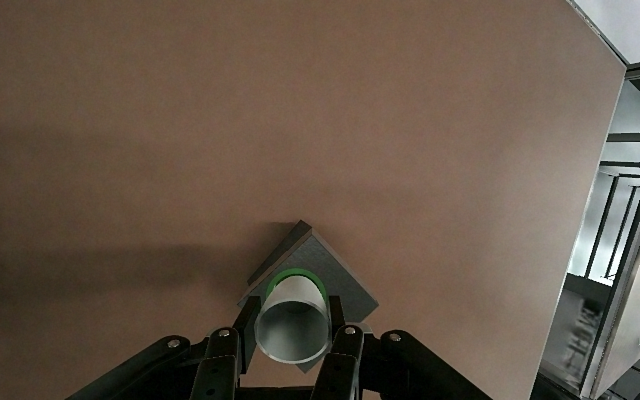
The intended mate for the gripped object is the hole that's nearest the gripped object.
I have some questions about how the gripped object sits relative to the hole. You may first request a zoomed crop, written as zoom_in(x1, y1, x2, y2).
zoom_in(220, 180, 400, 360)
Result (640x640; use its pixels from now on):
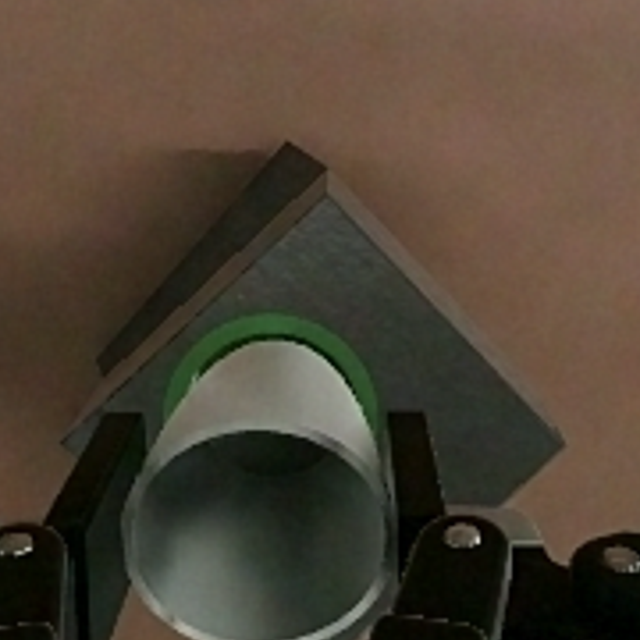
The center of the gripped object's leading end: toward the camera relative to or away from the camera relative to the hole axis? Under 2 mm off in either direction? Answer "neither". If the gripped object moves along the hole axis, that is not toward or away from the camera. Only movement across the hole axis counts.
toward
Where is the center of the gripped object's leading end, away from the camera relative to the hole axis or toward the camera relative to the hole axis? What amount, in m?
toward, 0.020 m
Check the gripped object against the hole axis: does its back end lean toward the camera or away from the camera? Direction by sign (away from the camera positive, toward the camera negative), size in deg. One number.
12
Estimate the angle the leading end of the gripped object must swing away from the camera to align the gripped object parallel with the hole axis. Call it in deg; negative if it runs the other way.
12
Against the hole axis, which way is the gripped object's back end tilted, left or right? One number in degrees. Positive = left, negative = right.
-2
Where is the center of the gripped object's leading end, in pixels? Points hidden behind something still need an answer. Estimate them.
(274, 401)
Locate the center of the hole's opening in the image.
(270, 420)
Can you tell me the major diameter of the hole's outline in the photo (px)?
177 px
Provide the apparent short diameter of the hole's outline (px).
173 px
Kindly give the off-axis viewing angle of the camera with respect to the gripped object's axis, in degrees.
35 degrees
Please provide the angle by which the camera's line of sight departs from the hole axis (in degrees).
24 degrees
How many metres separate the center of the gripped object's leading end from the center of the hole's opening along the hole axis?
0.036 m
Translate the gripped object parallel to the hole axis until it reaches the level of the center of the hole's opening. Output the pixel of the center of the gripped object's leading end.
(285, 338)
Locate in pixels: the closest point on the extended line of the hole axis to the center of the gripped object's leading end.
(256, 500)
